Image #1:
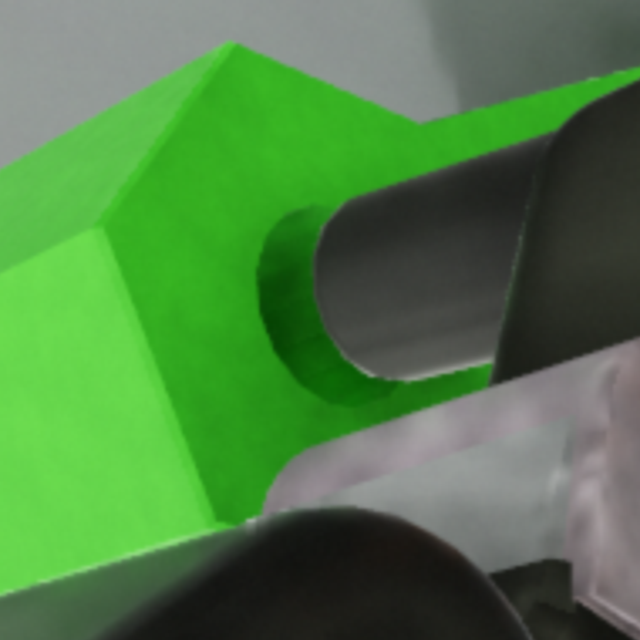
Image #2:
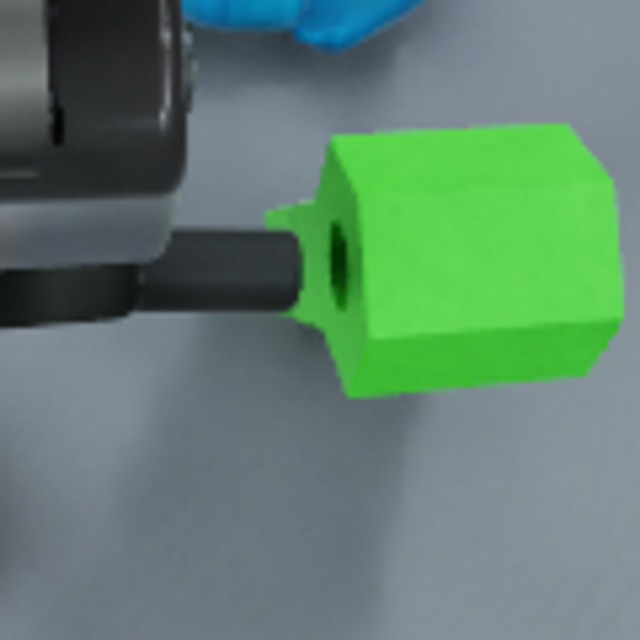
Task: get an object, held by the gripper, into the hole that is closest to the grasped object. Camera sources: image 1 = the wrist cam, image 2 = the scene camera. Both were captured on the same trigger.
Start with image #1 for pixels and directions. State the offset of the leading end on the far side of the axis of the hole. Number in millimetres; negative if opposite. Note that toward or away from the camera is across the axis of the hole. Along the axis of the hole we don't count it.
-4.2
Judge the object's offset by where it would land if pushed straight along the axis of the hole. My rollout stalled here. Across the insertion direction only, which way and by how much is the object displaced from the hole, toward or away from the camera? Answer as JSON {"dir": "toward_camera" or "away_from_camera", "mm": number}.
{"dir": "toward_camera", "mm": 4.2}
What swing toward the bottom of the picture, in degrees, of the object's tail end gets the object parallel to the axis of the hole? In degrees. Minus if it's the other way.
-4
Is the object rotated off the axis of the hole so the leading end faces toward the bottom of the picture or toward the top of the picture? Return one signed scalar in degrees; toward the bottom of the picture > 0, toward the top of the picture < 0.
-4
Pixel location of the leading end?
[369, 291]
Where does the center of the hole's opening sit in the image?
[338, 304]
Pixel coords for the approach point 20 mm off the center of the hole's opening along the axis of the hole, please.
[563, 214]
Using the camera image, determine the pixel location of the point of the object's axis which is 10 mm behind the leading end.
[487, 258]
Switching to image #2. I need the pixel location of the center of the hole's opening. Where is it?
[338, 266]
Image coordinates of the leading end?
[297, 270]
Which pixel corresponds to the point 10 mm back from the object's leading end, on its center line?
[228, 269]
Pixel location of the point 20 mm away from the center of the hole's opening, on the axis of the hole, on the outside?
[203, 275]
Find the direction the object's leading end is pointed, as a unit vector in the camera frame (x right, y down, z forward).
[0.98, 0.03, 0.20]
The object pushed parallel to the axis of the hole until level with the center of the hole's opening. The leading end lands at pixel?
[344, 266]
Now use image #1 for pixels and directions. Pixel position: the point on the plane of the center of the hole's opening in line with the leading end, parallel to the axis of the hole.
[295, 321]
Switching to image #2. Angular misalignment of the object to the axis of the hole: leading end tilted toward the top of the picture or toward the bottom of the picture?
down
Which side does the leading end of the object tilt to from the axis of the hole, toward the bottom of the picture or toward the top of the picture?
down
